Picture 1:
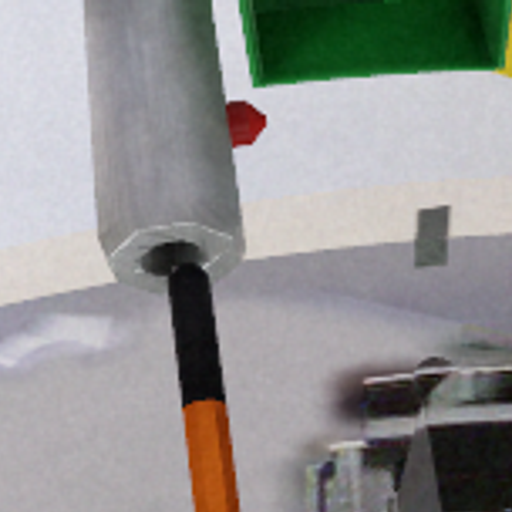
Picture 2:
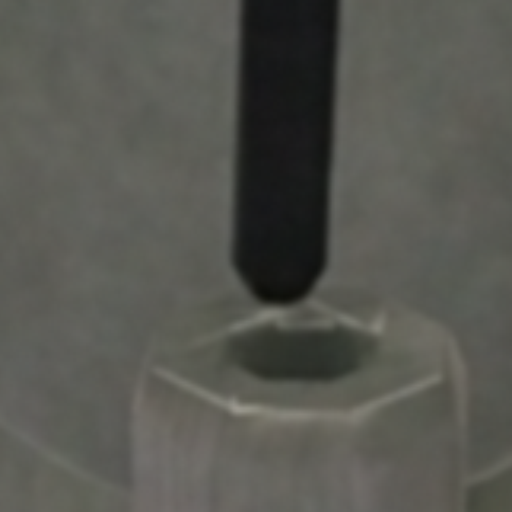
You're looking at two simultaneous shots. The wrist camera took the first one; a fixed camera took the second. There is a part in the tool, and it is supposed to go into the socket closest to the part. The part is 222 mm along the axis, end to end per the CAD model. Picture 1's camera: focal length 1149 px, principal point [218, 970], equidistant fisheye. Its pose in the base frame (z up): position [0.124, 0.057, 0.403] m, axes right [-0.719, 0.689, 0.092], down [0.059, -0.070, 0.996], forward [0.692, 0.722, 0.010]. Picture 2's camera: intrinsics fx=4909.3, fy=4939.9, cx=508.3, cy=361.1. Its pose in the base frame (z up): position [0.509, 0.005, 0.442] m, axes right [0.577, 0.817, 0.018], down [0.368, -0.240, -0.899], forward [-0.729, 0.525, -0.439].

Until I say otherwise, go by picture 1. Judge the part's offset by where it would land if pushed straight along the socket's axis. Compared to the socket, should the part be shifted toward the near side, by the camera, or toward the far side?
Toward the far side, 1.9 mm.
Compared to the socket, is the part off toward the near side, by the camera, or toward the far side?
Toward the near side, 1.9 mm.
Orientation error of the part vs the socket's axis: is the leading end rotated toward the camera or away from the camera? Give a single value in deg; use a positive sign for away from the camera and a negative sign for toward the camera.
-2
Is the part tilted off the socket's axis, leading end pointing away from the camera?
No
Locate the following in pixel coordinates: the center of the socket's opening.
[175, 260]
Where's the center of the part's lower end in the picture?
[186, 267]
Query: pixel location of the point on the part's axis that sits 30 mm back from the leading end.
[206, 422]
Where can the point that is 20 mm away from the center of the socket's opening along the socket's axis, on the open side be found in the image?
[184, 357]
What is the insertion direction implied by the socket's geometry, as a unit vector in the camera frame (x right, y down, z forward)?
[-0.09, -1.00, -0.01]
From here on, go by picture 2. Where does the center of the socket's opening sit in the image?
[301, 346]
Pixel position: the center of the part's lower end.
[279, 295]
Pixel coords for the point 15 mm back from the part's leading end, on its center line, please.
[287, 104]
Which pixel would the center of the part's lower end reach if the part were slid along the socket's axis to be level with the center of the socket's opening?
[279, 333]
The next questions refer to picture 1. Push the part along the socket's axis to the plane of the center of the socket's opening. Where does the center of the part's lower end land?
[185, 253]
